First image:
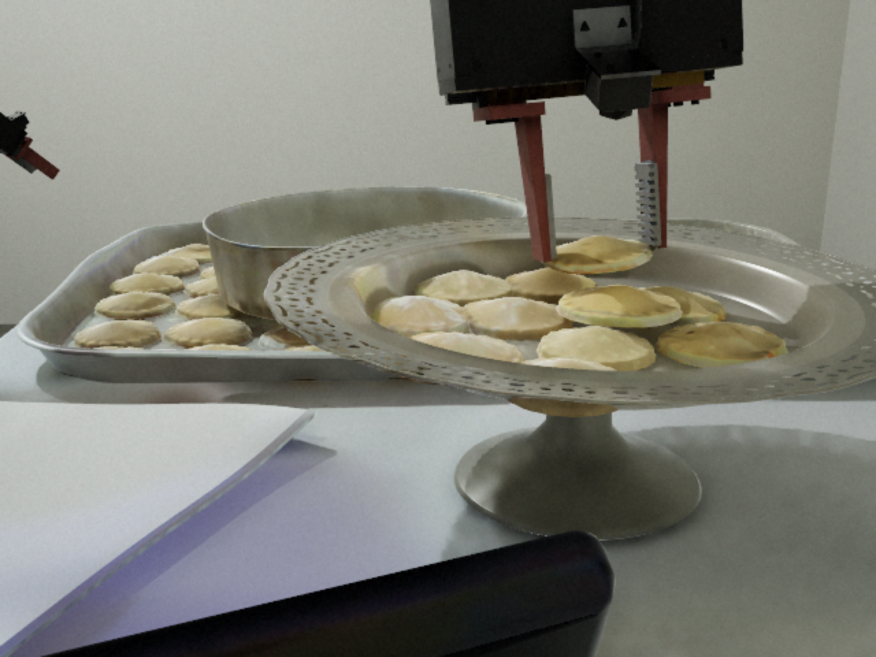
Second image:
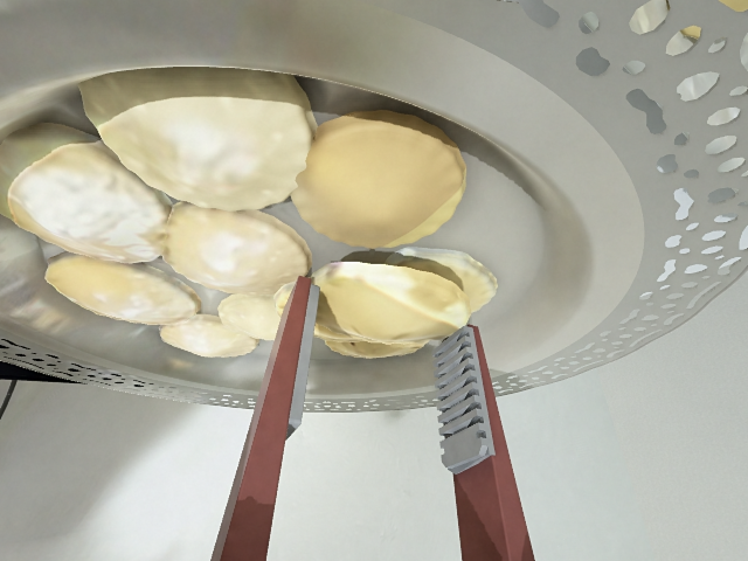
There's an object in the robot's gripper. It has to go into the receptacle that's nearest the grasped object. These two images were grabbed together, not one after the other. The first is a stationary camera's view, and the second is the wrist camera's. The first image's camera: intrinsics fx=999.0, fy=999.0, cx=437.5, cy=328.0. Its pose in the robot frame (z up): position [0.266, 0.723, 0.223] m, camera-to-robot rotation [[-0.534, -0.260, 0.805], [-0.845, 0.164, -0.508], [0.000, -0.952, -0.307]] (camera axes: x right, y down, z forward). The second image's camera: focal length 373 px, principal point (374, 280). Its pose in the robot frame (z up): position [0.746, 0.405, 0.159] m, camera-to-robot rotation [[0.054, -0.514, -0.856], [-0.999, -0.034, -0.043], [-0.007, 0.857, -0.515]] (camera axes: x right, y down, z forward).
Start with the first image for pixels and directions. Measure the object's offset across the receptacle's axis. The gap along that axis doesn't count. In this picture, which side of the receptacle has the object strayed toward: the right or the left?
It has strayed toward the right.
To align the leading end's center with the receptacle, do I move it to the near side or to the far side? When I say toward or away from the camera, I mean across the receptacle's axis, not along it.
near side
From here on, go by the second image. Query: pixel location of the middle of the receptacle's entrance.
(301, 329)
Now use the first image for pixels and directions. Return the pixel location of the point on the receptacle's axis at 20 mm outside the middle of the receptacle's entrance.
(590, 248)
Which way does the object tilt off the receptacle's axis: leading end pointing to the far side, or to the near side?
far side
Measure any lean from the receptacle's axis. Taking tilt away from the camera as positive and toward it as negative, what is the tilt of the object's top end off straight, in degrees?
-2°
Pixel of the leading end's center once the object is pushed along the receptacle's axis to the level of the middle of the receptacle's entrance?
(598, 266)
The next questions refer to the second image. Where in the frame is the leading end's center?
(388, 305)
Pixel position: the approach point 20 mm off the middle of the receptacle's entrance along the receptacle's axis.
(295, 377)
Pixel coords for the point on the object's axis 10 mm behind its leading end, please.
(386, 333)
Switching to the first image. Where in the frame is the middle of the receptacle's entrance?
(588, 290)
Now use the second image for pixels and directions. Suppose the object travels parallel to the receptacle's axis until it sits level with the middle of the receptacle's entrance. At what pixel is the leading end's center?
(388, 294)
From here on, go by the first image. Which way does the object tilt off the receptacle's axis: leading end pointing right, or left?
right
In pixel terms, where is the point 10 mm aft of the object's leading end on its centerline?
(598, 238)
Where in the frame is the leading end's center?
(598, 258)
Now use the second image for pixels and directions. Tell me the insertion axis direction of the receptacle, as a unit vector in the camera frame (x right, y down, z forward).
[0.01, -0.86, 0.51]
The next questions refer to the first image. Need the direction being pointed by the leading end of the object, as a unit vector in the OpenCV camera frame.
[0.07, 0.94, 0.33]
